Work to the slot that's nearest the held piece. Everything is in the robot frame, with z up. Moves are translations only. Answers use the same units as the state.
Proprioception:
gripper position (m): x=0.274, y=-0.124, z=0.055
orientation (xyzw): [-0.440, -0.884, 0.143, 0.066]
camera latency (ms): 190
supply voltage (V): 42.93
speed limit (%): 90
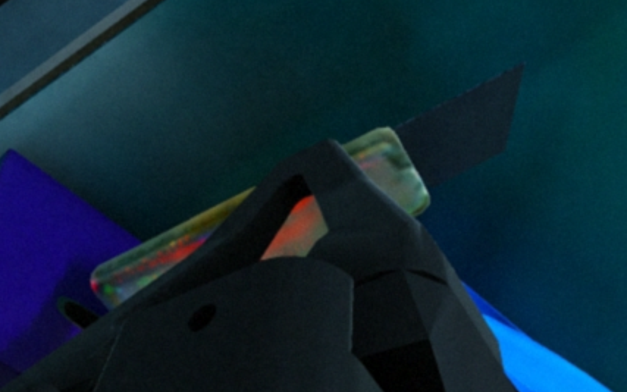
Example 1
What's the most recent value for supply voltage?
42.93 V
